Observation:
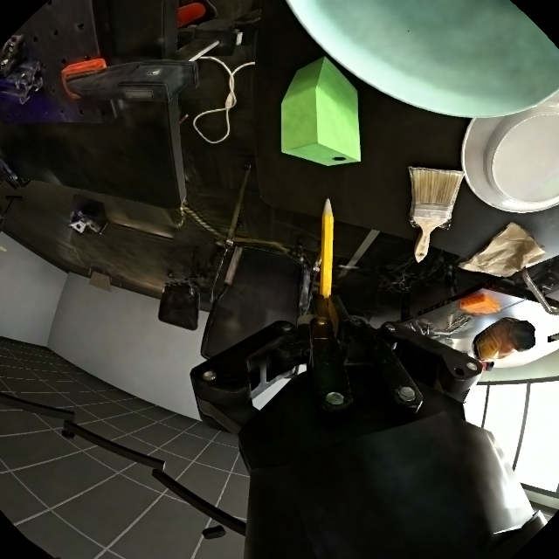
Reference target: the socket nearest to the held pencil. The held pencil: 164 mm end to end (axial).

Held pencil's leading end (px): (327,195)
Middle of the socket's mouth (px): (339,158)
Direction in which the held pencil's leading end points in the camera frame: [0.02, -0.99, -0.12]
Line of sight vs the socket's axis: 74.6°

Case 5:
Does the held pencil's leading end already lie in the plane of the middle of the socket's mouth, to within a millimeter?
No
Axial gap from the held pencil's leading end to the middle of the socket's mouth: 26.1 mm
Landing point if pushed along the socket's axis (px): (327,158)
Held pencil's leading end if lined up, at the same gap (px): (339,195)
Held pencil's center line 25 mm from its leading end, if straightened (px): (327,231)

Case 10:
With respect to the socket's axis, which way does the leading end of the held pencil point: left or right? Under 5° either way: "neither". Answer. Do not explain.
neither

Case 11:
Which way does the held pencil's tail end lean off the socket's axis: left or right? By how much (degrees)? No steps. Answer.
0.2° left

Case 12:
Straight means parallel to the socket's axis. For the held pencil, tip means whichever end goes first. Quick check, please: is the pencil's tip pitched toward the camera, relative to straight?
No

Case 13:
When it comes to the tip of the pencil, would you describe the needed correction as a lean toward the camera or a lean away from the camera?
Toward
